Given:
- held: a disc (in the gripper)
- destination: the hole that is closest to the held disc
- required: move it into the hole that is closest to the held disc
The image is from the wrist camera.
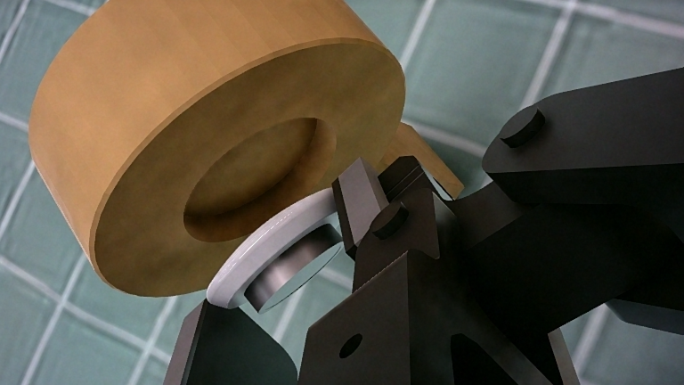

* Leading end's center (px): (263, 230)
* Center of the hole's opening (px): (263, 183)
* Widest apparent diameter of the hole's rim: 178 px
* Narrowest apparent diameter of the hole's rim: 84 px
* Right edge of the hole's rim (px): (334, 132)
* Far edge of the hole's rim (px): (284, 214)
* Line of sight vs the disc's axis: 78.4°
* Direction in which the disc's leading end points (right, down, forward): [-0.64, -0.75, 0.17]
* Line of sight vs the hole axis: 62.0°
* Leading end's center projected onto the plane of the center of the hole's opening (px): (240, 196)
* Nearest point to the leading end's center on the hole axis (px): (287, 215)

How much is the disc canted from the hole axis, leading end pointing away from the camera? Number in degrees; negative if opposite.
-13.6

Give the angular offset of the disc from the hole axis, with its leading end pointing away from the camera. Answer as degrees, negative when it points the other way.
-13.6

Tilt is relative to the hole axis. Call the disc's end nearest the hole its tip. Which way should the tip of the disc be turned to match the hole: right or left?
Right

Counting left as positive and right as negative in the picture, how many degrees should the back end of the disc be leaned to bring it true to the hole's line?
3.9°

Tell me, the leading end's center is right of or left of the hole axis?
Left
